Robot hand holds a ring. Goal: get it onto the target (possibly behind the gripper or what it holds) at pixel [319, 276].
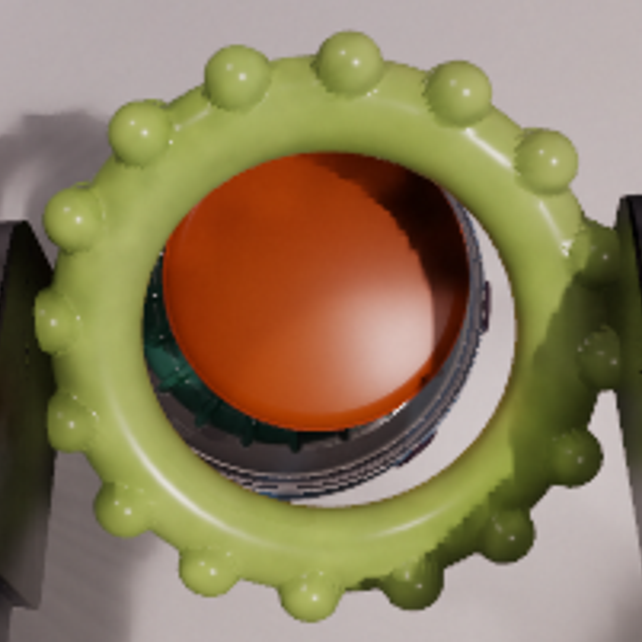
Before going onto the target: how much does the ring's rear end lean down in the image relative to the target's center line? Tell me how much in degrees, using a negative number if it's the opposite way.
15

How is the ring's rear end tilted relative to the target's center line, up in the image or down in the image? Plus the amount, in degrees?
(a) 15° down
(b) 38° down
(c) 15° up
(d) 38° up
a

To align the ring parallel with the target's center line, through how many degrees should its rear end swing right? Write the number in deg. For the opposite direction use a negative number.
5

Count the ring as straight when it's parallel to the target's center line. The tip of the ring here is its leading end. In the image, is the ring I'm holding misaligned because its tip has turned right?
Yes

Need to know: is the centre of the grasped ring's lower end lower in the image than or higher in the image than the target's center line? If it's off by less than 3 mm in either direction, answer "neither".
Lower

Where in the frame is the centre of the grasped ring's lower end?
(329, 322)

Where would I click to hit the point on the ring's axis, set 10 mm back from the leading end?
(328, 345)

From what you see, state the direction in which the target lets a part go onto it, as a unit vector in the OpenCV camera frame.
[-0.06, 0.21, 0.98]

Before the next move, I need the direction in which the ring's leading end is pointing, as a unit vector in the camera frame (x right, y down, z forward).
[0.03, -0.04, 1.00]

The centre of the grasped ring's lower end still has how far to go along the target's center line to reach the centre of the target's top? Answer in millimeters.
Unclear from nearly end-on: roughly 4 to 19 mm. A side view would settle it.

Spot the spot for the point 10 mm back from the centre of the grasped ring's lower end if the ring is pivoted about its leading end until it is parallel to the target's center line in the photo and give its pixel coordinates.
(337, 322)

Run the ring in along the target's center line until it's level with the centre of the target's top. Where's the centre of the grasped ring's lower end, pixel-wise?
(322, 321)
